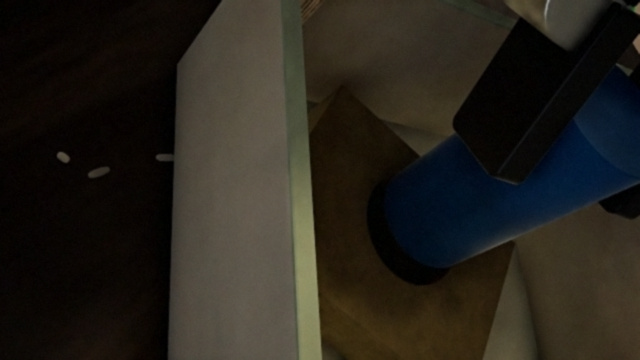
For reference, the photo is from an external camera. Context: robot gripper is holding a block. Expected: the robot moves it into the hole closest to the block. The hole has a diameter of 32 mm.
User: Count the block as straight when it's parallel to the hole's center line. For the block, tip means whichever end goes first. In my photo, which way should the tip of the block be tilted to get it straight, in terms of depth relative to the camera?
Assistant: Toward the camera

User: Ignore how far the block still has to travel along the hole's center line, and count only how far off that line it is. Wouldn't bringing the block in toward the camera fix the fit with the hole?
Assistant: Yes

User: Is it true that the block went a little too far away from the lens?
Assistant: Yes

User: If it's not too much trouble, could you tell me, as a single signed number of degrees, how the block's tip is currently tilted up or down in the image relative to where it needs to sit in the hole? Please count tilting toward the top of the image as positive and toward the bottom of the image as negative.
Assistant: -4°

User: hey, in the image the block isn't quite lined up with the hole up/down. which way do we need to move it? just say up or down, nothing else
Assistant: down
